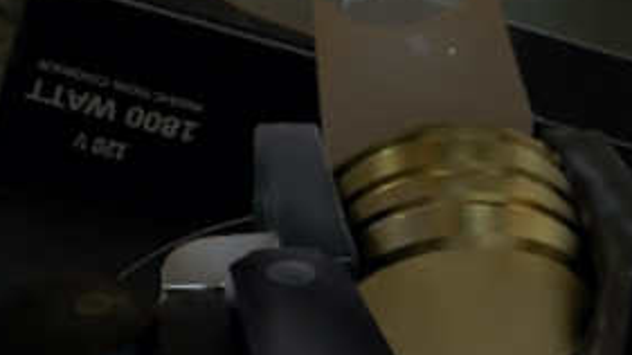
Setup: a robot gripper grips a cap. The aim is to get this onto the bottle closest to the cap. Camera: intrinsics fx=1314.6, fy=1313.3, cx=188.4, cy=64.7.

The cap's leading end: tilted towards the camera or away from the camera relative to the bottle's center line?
Towards
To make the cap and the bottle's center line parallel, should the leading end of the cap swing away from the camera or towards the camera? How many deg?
Away, 11.8 degrees
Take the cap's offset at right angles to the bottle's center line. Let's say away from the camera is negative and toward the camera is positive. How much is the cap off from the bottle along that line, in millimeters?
-7 mm
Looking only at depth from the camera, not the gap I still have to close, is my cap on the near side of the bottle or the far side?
It's on the far side.
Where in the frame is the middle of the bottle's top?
(426, 133)
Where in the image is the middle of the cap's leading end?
(440, 208)
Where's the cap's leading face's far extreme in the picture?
(454, 282)
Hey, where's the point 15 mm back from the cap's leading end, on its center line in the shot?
(458, 314)
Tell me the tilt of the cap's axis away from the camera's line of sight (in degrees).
52.3 degrees
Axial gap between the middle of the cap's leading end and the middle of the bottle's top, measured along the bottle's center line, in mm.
5 mm
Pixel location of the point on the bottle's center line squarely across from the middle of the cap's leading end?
(431, 161)
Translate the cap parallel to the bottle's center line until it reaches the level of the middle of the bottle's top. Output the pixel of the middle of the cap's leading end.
(434, 180)
